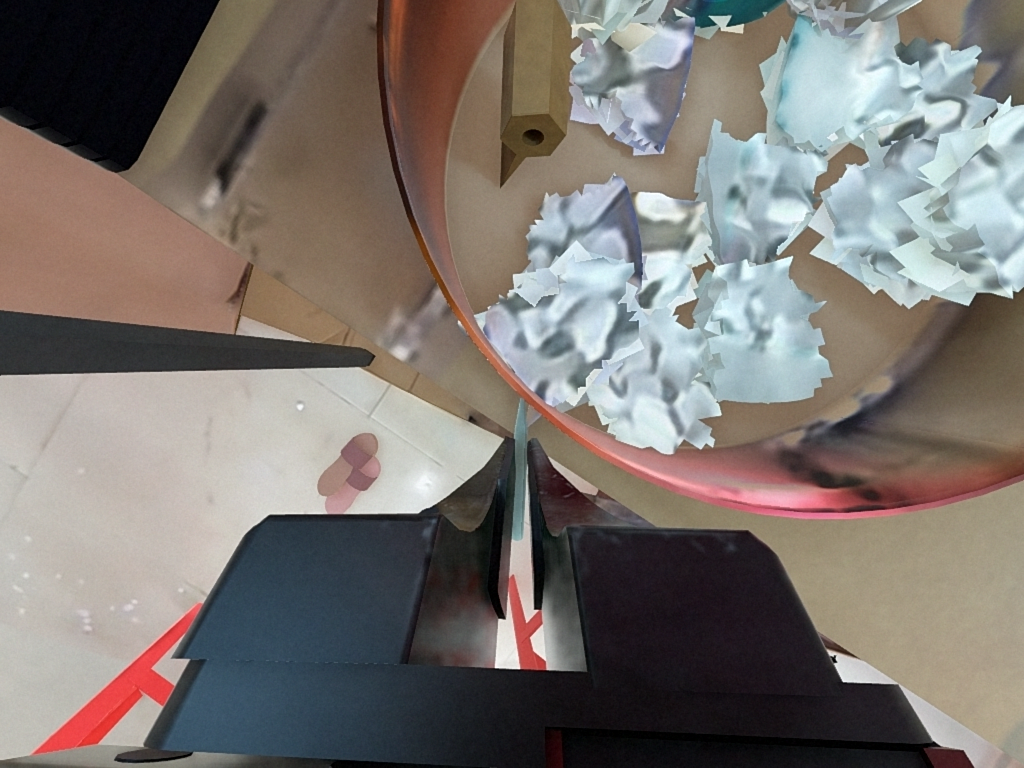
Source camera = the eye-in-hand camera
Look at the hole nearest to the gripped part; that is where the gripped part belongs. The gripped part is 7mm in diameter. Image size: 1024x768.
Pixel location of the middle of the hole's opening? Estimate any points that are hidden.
[532, 137]
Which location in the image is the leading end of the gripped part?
[522, 397]
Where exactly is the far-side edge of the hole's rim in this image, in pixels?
[532, 145]
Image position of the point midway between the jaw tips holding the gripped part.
[519, 435]
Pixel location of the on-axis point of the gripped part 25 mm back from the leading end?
[520, 447]
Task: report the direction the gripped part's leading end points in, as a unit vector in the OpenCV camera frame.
[0.03, -0.95, -0.32]
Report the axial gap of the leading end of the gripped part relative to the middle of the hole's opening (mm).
109 mm
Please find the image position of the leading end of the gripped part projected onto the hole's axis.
[521, 398]
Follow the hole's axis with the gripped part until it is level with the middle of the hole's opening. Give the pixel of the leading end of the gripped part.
[533, 142]
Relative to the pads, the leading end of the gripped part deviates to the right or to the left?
right
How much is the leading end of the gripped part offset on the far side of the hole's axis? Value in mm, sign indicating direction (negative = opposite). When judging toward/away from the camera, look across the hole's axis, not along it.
+3
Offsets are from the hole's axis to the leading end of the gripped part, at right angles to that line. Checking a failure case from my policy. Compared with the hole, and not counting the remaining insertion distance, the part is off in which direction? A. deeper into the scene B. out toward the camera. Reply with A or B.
A
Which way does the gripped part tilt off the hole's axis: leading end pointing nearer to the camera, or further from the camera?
nearer
